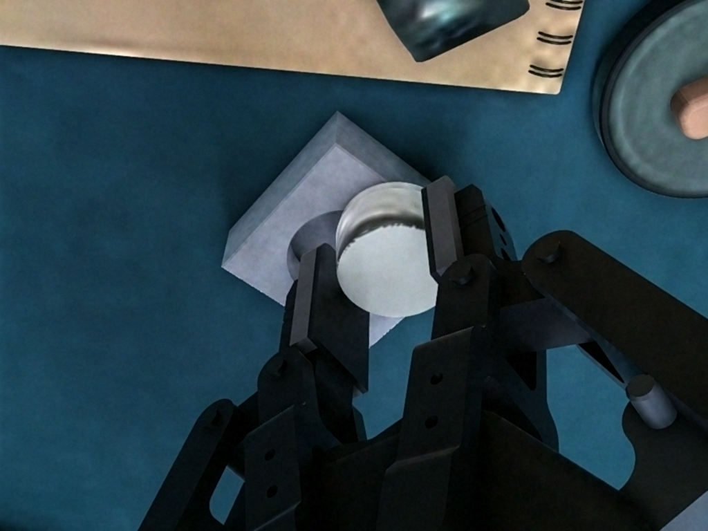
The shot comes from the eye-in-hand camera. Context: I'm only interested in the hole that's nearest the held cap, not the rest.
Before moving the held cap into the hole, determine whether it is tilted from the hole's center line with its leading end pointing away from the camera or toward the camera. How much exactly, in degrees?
0 deg
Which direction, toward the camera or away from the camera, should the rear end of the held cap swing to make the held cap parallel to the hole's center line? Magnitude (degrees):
0 deg
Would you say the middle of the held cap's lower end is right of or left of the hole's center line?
Right
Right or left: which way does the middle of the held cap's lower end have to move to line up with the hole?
Left
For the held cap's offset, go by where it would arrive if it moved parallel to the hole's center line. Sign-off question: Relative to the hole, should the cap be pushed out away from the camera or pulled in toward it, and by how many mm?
Out away from the camera, 10.9 mm
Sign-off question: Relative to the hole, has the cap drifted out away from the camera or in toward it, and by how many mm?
In toward the camera, 10.9 mm
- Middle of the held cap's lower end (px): [395, 229]
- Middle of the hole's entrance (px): [347, 261]
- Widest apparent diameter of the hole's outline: 121 px
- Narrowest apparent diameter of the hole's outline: 97 px
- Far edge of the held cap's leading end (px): [395, 274]
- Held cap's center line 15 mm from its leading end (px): [396, 263]
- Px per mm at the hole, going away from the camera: 2.9
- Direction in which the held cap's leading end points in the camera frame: [0.02, -0.60, 0.80]
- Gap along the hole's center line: 1.2 mm
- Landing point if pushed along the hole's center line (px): [395, 227]
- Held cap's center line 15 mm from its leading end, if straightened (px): [397, 263]
